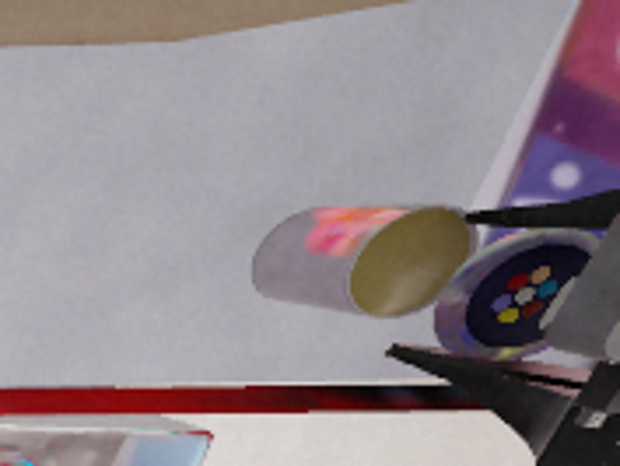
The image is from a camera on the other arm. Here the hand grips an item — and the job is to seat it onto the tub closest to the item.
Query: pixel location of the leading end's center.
[512, 295]

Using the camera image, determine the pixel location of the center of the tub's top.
[412, 263]

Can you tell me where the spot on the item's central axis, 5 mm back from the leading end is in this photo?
[528, 297]

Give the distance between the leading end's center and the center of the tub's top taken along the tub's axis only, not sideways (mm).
28 mm

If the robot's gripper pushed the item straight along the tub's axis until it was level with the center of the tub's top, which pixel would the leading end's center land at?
[427, 287]

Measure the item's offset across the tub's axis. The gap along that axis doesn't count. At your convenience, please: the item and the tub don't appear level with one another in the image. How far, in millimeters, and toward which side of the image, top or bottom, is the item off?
Toward the bottom, 8 mm

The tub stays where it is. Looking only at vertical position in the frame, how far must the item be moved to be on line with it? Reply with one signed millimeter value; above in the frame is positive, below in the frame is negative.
+8 mm

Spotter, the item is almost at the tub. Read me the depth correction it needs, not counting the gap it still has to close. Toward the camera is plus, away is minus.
+11 mm

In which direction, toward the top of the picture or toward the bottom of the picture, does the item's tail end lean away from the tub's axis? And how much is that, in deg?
0 degrees
